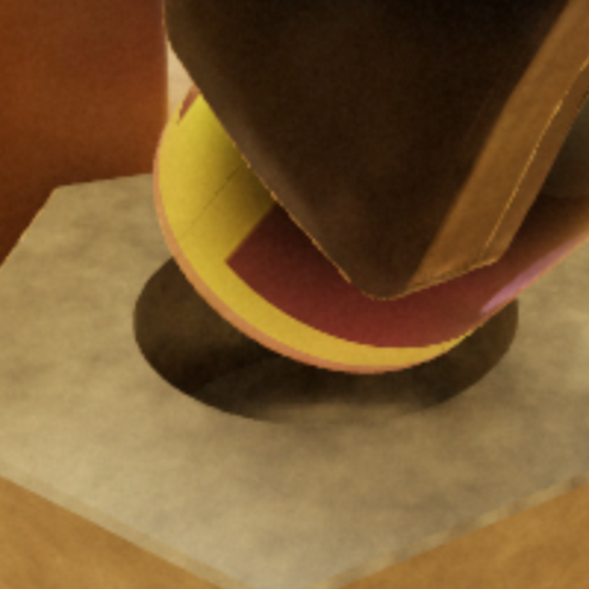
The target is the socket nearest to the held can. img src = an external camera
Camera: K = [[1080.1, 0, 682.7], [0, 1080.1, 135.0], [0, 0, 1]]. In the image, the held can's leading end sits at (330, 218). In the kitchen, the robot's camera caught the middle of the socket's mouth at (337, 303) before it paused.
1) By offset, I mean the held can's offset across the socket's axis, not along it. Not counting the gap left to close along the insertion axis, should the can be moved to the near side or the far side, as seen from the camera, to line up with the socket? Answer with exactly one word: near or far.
far
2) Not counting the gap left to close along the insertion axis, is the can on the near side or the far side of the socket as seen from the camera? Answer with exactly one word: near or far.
near
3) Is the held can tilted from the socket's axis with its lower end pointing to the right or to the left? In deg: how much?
Left, 26°
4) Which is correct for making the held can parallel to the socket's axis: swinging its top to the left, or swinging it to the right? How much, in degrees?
Left, 26°
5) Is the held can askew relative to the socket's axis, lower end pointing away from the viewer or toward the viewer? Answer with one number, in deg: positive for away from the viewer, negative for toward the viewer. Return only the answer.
24
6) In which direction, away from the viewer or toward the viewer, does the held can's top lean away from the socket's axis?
Toward
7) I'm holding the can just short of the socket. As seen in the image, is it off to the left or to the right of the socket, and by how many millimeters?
To the left, 1.0 mm
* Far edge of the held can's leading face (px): (367, 98)
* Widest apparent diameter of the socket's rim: 384 px
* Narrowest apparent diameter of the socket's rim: 215 px
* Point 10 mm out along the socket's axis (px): (344, 202)
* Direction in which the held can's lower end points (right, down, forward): [-0.66, 0.54, 0.53]
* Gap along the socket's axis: 10.1 mm
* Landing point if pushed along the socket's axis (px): (323, 324)
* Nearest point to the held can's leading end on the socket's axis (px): (344, 200)
